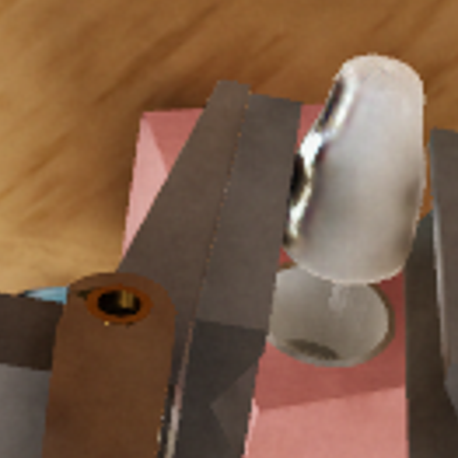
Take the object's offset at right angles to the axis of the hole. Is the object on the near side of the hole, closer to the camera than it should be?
Yes
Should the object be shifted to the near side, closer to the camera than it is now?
No
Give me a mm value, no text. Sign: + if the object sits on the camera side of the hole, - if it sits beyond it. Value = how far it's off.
3.3
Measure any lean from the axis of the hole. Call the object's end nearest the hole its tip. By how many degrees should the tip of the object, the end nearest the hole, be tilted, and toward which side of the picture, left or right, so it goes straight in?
2° to the left
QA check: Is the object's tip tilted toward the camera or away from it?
The tip is tilted 6° toward the camera.
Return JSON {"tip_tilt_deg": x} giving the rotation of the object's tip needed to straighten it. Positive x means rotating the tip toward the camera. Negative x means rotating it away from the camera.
{"tip_tilt_deg": -6}
